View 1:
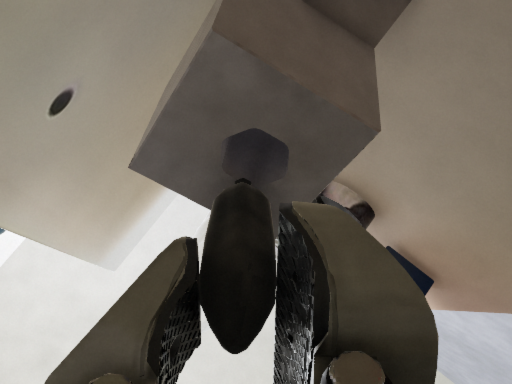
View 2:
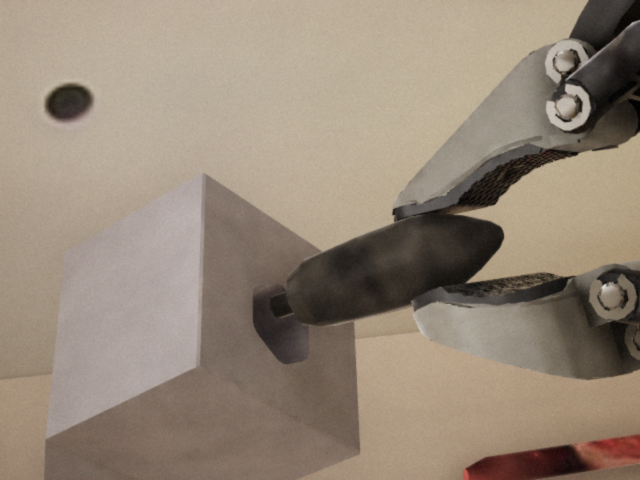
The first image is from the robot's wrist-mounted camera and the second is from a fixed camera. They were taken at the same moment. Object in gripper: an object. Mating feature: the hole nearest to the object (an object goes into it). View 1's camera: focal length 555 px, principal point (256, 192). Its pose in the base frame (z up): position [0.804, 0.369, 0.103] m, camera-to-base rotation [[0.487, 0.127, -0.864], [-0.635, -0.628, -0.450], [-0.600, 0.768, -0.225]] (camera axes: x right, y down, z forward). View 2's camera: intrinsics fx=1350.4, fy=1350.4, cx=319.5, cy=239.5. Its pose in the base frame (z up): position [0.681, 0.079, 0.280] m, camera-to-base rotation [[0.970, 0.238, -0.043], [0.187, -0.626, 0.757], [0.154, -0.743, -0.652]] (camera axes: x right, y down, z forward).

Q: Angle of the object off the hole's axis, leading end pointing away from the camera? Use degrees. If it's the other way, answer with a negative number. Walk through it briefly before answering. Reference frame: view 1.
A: If it were straight, the object would be seen about 41° from end-on
It's seen about 37° from end-on
Its back end leans 41 - 37 = 4° toward the camera, so its leading end points away from the camera
Answer: 4
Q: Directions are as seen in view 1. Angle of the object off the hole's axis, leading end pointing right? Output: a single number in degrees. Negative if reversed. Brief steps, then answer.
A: Leading end at (243, 185)
50 mm back along its center line: (236, 323)
If it were straight, that would be at (212, 330)
The difference has a component of 21.7 px right
At about 4.51 px/mm, that's 21.7 / 4.51 = 4.8 mm
Its back end leans asin(4.8 / 50) = 6° that way, so its leading end points left
Answer: -6
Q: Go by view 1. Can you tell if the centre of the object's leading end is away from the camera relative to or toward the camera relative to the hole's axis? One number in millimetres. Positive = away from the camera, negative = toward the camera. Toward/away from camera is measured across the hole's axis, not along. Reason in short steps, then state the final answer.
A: View 1: leading end at (243, 185), hole at (254, 158)
View 2: leading end at (276, 307), hole at (281, 323)
Let g be the gap along the axis, d the offset away from view 1's camera, and s the offset to the right in view 1
s ≈ -1.7 mm
In view 1 it looks 8.3 mm out along the axis: 0.62 g + 0.78 d + 0.01 s = 8.3
In view 2 it looks 0.6 mm out along the axis: 0.83 g - 0.53 d - 0.17 s = 0.6
Solving: g = 4.8 mm, d = 6.9 mm
Answer: 6.9
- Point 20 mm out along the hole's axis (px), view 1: (245, 205)
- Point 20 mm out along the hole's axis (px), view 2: (348, 291)
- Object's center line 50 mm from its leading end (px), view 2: (471, 242)
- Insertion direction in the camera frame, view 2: [-0.76, 0.39, 0.51]
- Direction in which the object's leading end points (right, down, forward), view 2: [-0.83, 0.29, 0.48]
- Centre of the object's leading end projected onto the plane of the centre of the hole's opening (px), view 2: (261, 314)
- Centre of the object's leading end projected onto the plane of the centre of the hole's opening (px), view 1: (245, 175)
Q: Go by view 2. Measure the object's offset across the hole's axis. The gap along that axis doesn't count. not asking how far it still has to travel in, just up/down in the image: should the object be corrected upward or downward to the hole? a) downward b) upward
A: a
